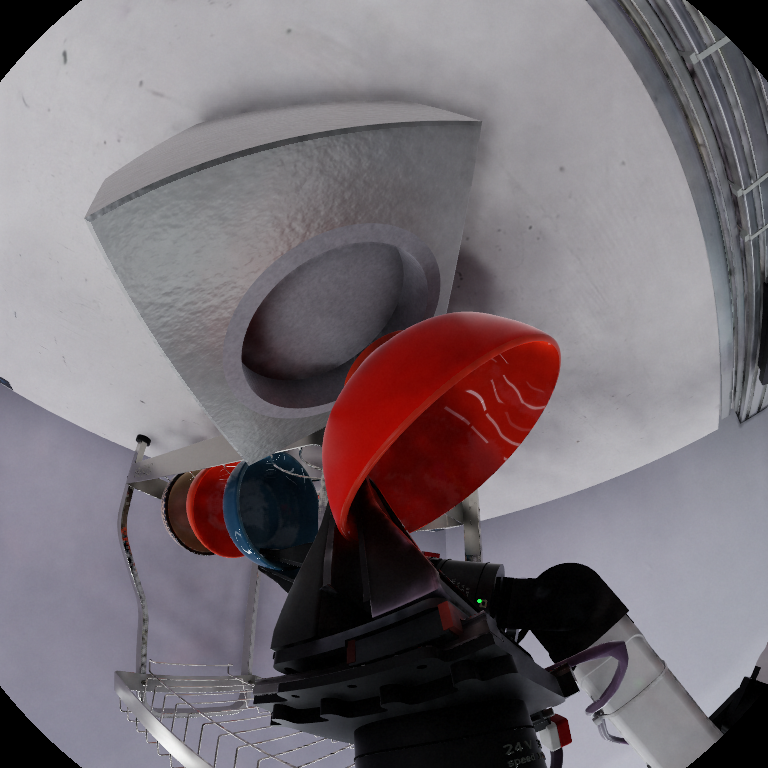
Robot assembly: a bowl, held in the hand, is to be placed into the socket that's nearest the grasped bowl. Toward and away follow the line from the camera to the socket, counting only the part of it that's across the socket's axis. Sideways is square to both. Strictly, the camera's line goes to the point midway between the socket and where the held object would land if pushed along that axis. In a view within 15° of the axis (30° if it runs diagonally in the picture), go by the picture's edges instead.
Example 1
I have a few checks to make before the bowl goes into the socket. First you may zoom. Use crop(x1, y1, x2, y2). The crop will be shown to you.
crop(160, 60, 590, 490)
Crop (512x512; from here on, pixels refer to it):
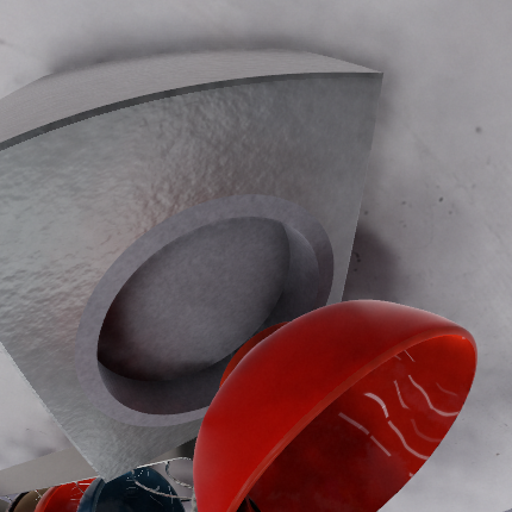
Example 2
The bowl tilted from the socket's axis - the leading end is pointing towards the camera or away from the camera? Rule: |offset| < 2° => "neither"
Away
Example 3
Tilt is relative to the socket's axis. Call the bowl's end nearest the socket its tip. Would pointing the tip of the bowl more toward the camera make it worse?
No
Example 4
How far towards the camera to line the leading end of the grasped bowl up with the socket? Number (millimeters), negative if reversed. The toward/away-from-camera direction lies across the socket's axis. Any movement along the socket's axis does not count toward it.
33.2
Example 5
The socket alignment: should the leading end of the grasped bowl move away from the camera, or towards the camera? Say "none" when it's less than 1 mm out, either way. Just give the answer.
Towards
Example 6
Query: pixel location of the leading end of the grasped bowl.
[271, 372]
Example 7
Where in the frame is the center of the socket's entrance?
[218, 330]
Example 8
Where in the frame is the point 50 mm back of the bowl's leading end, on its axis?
[351, 458]
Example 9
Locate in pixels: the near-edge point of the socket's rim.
[155, 252]
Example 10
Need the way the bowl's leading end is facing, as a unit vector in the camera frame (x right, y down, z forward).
[-0.54, -0.60, 0.59]
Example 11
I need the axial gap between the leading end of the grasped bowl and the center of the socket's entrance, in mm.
7.7 mm
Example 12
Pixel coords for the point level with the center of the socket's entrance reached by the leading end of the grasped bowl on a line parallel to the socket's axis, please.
[261, 360]
